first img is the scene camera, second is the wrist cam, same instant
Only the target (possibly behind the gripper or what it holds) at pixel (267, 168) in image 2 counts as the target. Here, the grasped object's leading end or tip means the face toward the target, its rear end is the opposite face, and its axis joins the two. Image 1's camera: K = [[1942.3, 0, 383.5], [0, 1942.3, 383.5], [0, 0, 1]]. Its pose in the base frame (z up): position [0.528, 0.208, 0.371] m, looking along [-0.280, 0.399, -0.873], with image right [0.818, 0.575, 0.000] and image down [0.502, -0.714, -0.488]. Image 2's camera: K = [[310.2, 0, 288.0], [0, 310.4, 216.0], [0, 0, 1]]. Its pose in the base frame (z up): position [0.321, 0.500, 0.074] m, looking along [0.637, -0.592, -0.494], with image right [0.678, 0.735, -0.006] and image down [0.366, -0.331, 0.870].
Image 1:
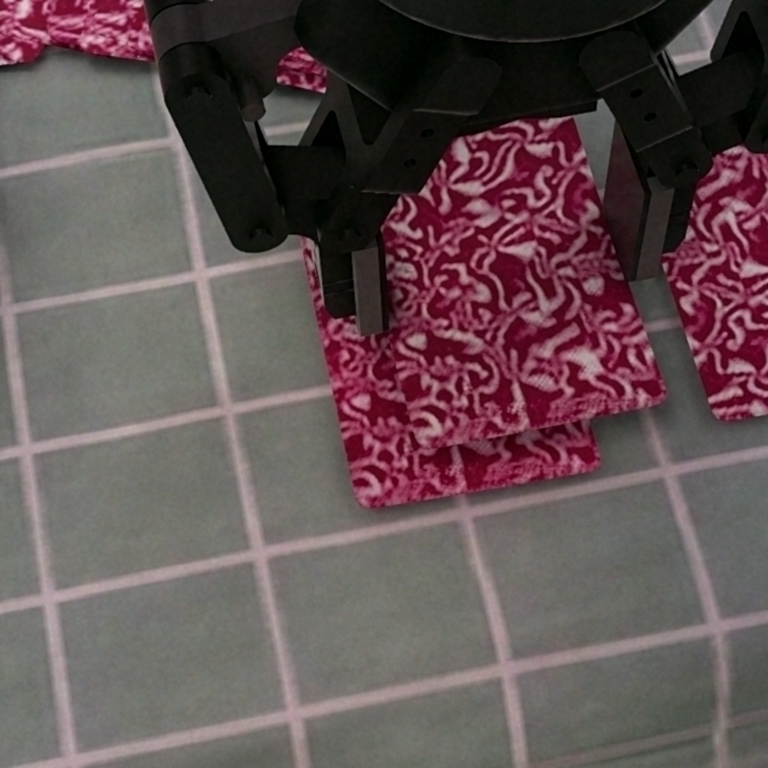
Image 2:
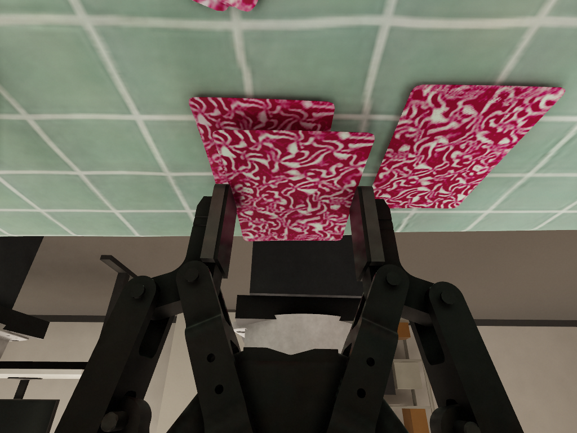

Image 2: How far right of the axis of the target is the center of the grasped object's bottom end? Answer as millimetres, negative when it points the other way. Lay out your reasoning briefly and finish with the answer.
Leading end at (293, 195), target at (267, 168)
Gap along the axis ≈ 18.0 mm
Pushed straight on, it lands at (293, 164)
Its miss has a component of 26.1 px right
Scale that way ≈ 2.01 px/mm
Offset = 26.1 / 2.01 = 13.0 mm
Answer: +13.0

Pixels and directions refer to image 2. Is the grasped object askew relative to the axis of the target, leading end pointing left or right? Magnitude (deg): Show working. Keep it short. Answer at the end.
Leading end at (293, 195)
10 mm back along its center line: (293, 214)
If it were straight, that would be at (293, 214)
The difference has a component of 0.2 px left
At about 2.23 px/mm, that's 0.2 / 2.23 = 0.1 mm
Its rear end leans asin(0.1 / 10) = 1° that way, so its leading end points right
Answer: 1° right

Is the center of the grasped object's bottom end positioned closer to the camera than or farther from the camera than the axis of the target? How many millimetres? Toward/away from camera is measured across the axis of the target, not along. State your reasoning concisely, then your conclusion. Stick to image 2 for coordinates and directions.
Image 2: leading end at (293, 195), target at (267, 168)
Image 1: leading end at (496, 270), target at (441, 331)
Let g be the gap along the axis, d the offset away from image 2's camera, and s the offset to the right in image 2
s ≈ 13.0 mm
In image 2 it looks 11.6 mm out along the axis: 0.79 g + 0.62 d - 0.03 s = 11.6
In image 1 it looks 14.5 mm out along the axis: 0.51 g - 0.84 d + 0.2 s = 14.5
Solving: g = 17.8 mm, d = -3.4 mm
Answer: 3.4 mm closer
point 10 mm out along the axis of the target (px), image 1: (443, 309)
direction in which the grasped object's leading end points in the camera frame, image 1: [0.01, 0.49, 0.87]
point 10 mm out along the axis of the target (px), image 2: (266, 184)
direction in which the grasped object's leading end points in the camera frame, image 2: [0.02, -0.87, 0.50]
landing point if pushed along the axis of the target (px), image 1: (492, 311)
